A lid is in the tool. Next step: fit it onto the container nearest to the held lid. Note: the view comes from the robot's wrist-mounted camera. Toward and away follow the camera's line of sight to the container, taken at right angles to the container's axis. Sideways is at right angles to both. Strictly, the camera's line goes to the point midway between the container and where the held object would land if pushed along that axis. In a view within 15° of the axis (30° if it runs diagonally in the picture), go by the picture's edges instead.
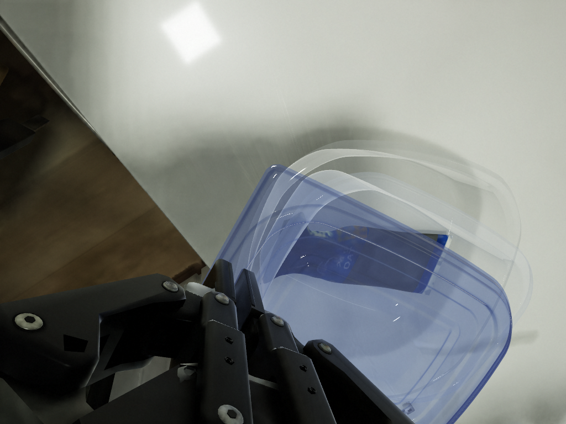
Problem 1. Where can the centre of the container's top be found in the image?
(399, 306)
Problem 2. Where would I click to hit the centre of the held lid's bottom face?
(355, 336)
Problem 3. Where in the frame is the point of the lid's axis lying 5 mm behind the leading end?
(358, 342)
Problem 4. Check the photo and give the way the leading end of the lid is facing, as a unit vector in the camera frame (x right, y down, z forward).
[-0.13, -0.31, 0.94]
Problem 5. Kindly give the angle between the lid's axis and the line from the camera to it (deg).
38°
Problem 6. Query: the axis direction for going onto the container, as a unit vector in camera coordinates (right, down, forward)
[-0.19, -0.38, 0.90]
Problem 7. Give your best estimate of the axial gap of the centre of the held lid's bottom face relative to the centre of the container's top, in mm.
11 mm
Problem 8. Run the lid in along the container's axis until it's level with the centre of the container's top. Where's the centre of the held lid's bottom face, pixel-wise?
(348, 323)
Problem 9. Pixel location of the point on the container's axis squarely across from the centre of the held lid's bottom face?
(408, 319)
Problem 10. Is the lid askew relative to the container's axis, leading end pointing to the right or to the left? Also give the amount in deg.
Right, 1°
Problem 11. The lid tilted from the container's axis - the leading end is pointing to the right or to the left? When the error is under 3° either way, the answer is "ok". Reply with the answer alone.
ok
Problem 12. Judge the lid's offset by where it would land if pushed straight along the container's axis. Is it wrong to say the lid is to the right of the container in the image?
Yes
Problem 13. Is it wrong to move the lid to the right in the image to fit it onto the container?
No
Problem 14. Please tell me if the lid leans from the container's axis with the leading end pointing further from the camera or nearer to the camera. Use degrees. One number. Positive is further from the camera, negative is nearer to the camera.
6
